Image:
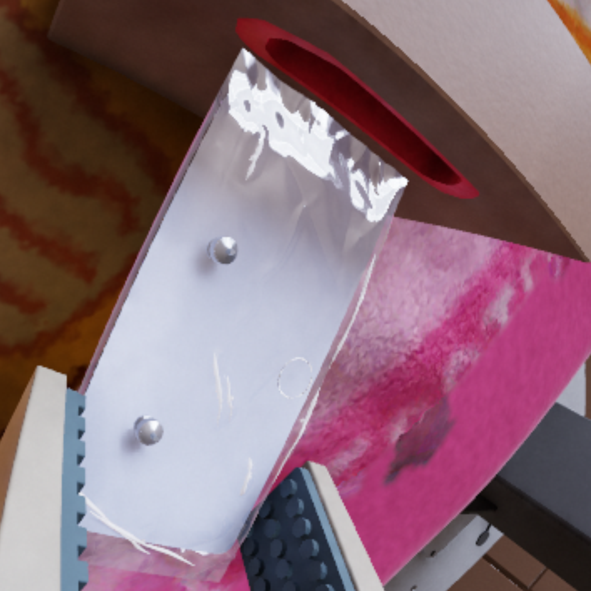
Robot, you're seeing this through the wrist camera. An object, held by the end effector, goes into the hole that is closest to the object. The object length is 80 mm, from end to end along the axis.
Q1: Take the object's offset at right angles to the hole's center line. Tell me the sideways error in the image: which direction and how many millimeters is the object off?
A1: Left, 5.6 mm
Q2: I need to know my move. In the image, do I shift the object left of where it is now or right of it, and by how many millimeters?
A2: Right of it, 5.6 mm
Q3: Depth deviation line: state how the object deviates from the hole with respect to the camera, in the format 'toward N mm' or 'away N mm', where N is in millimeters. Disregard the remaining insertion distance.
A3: away 4.5 mm
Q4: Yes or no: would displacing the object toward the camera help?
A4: Yes
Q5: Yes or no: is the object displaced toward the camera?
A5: No
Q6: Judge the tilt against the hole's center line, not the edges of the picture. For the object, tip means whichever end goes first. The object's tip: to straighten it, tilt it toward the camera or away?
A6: Toward, by 6°.
